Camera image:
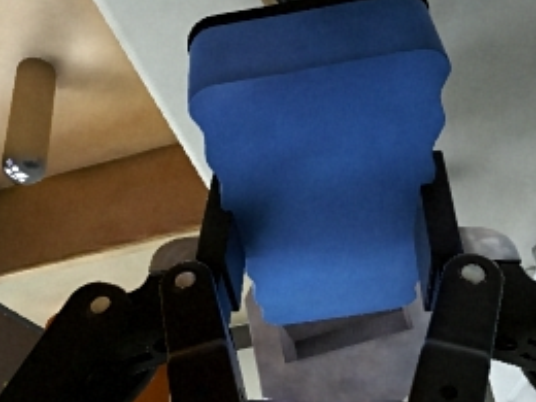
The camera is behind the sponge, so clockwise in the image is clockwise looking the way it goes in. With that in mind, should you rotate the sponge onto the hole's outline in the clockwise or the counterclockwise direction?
Rotate it in the counterclockwise direction.
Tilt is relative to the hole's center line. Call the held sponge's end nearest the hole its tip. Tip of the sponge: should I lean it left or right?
Right.
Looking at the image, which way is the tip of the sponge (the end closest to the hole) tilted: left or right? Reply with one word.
left
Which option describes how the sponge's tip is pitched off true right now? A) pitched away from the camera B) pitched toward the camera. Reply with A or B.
B
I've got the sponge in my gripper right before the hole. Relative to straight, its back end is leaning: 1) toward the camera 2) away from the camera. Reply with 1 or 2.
2
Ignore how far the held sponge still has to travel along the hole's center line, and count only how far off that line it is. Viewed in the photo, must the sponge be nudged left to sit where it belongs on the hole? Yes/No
Yes
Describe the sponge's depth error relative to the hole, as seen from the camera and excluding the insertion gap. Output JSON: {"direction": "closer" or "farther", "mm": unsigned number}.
{"direction": "closer", "mm": 2.5}
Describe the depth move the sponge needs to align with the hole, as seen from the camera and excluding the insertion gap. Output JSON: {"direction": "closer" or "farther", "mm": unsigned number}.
{"direction": "farther", "mm": 2.5}
